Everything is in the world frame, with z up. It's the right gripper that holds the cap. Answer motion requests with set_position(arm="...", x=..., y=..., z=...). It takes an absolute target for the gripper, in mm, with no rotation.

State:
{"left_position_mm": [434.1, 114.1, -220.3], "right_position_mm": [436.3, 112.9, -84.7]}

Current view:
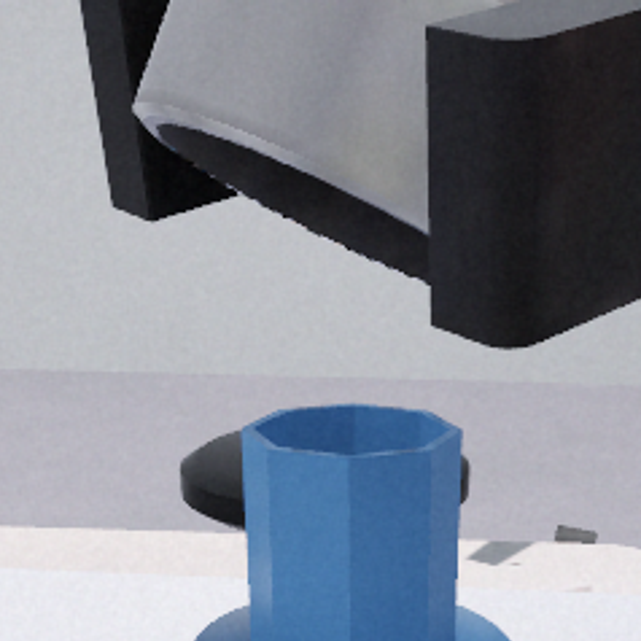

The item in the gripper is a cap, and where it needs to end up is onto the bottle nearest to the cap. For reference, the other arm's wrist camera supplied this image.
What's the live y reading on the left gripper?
114.1
